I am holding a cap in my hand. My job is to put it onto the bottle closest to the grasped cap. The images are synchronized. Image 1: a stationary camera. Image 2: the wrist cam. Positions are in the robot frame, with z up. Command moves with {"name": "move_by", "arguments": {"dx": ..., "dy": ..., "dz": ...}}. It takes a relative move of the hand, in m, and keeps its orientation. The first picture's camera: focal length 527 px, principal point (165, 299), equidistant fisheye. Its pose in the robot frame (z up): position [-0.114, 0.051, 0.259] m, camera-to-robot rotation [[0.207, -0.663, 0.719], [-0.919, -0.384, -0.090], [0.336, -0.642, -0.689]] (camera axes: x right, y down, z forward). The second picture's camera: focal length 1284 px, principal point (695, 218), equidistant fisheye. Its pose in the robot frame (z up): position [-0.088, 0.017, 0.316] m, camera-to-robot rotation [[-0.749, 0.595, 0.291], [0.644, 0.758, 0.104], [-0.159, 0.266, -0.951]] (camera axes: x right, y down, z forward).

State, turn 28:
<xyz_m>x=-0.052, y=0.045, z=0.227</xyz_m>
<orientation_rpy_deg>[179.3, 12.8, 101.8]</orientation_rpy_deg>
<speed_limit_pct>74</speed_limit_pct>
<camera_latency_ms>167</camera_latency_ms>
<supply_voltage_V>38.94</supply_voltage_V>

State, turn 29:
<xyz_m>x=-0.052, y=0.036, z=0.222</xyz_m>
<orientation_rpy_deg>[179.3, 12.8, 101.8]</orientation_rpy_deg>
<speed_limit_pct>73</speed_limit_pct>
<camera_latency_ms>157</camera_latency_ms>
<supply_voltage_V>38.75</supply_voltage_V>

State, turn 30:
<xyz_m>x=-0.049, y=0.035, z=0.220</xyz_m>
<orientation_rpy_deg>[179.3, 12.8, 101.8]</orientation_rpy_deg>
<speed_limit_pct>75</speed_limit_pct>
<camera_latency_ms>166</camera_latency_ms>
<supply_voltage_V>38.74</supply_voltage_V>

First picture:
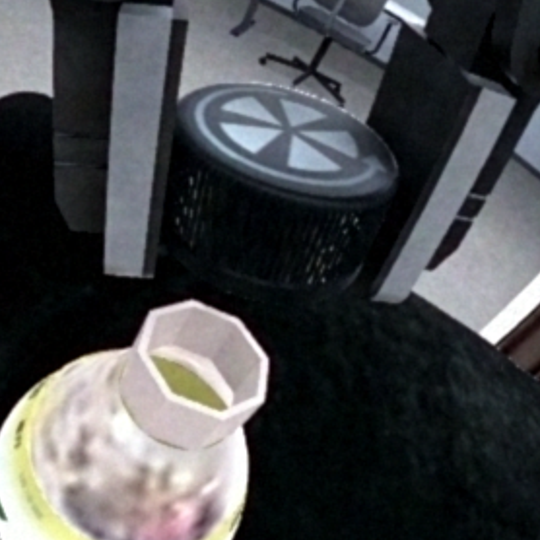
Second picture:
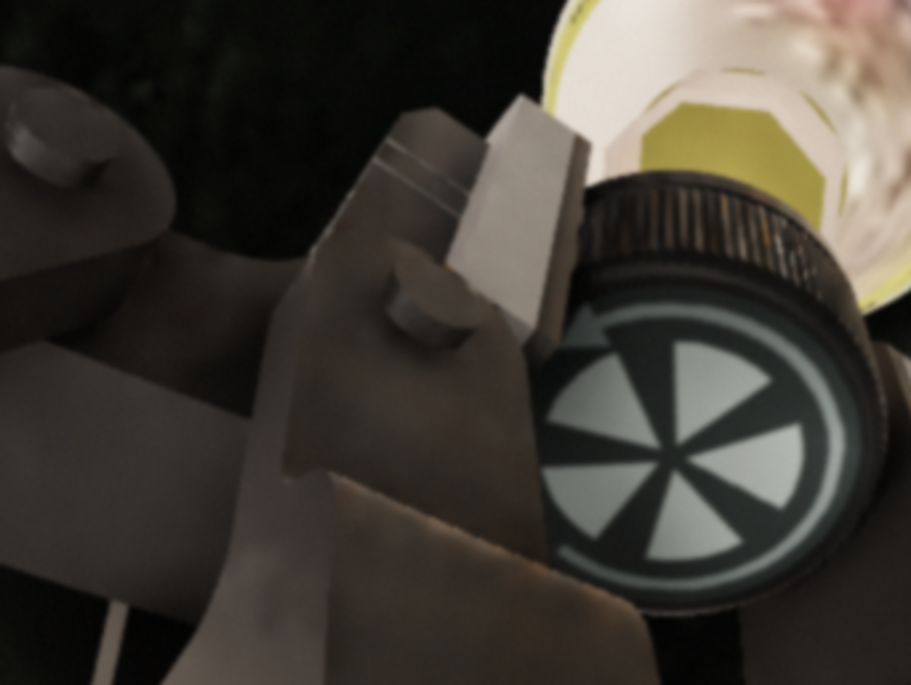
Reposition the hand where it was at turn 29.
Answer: {"name": "move_by", "arguments": {"dx": -0.003, "dy": 0.001, "dz": 0.002}}
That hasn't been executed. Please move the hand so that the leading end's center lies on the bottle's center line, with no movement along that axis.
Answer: {"name": "move_by", "arguments": {"dx": -0.003, "dy": -0.004, "dz": 0.000}}
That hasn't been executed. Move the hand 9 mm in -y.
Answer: {"name": "move_by", "arguments": {"dx": 0.000, "dy": -0.009, "dz": 0.000}}
